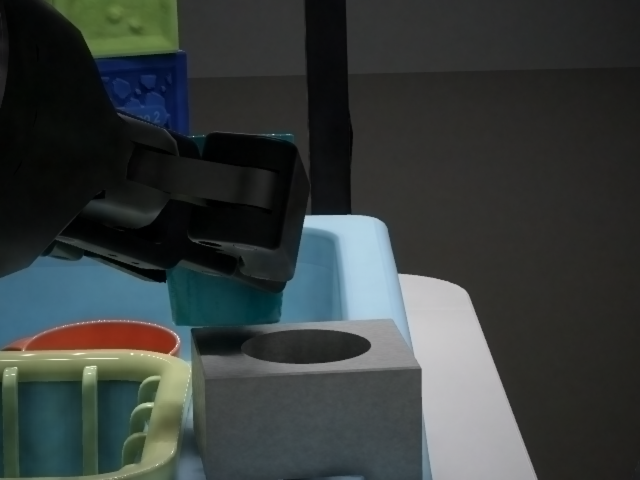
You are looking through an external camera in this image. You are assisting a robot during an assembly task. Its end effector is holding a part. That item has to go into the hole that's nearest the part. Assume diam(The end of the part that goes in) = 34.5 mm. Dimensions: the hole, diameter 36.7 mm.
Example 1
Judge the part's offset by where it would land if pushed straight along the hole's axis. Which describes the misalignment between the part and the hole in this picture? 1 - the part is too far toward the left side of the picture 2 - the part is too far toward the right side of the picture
1
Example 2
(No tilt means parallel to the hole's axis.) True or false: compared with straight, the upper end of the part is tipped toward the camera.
False
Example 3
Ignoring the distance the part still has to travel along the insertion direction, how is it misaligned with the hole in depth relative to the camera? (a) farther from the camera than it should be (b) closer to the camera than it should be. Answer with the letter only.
a
